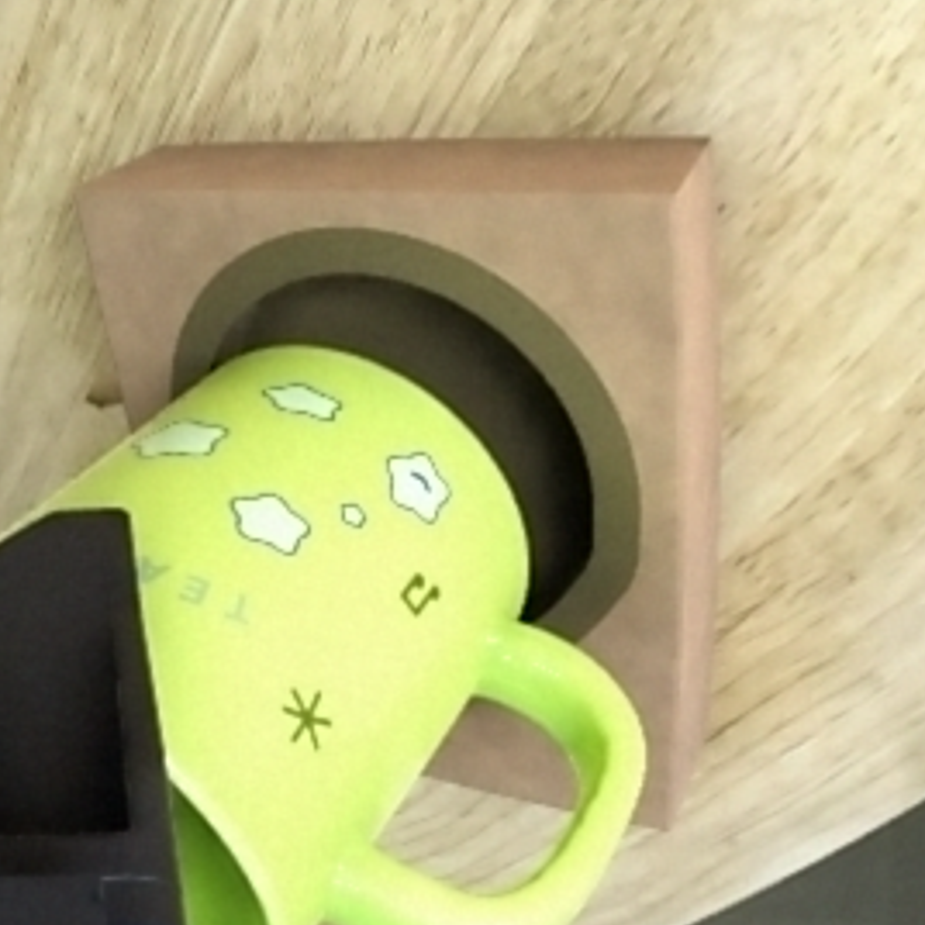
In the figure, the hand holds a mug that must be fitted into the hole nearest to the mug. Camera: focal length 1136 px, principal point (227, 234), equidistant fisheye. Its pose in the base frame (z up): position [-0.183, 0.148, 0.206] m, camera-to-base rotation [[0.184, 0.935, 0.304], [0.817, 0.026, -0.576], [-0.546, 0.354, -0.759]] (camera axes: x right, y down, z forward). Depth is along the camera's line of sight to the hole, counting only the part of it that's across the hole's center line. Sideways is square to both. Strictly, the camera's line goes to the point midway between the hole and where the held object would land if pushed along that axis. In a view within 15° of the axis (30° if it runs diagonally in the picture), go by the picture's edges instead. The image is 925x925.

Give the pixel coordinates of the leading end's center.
(347, 518)
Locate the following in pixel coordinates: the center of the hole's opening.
(387, 474)
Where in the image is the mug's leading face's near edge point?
(446, 402)
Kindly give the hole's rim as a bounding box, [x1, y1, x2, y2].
[205, 273, 594, 644]
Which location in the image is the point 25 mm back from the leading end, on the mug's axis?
(285, 586)
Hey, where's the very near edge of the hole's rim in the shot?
(506, 333)
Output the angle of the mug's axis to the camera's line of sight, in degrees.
46.2
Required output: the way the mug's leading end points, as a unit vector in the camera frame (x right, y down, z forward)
[0.55, -0.36, 0.75]
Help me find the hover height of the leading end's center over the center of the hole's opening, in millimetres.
3.1
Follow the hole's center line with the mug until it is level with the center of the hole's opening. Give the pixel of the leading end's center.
(354, 510)
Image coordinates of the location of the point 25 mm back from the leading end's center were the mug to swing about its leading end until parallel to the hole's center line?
(286, 586)
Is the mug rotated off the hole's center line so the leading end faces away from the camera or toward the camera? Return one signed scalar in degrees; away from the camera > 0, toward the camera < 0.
-0.8
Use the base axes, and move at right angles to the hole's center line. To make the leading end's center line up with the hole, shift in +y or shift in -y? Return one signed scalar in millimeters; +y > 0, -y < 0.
9.5
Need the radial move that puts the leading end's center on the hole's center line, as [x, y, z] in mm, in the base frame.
[-10.4, 9.5, 0.0]
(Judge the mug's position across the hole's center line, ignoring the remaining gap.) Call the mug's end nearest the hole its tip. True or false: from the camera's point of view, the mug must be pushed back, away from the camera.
False
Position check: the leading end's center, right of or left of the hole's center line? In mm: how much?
0.4 mm left
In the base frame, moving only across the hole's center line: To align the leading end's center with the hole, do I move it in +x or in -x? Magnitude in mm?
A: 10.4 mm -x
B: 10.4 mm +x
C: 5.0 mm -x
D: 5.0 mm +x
A
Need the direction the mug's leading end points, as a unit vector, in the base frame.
[-0.01, 0.01, -1.00]
